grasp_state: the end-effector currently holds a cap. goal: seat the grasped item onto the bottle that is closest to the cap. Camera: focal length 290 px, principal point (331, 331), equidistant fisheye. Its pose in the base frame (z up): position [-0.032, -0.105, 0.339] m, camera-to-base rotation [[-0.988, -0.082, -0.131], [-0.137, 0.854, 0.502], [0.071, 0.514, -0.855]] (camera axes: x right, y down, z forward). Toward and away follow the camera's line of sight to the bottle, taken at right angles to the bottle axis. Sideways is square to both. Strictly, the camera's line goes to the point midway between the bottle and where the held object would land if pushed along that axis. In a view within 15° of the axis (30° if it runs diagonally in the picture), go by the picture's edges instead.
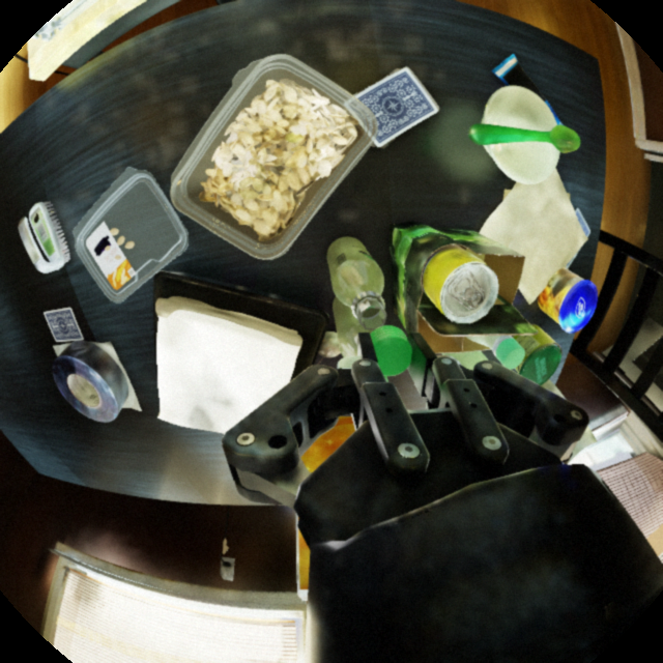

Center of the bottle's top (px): (373, 318)
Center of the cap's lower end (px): (386, 343)
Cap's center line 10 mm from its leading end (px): (389, 351)
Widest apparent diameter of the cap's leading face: 41 px
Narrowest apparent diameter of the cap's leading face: 37 px
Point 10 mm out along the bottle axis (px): (375, 325)
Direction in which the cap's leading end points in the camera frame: [0.00, -0.39, 0.92]
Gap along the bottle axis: 0.0341 m
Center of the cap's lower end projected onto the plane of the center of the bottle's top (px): (375, 317)
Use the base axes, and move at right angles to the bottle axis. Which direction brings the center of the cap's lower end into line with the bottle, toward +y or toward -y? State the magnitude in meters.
0.0009 m +y
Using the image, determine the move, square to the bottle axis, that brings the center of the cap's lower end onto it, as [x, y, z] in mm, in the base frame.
[1.4, 0.9, 0.0]
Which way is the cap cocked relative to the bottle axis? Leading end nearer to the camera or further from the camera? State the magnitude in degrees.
9° further
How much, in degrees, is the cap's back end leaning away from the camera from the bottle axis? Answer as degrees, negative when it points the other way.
-9
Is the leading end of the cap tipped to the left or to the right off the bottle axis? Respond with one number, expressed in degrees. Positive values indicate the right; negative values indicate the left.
1
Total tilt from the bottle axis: 9°
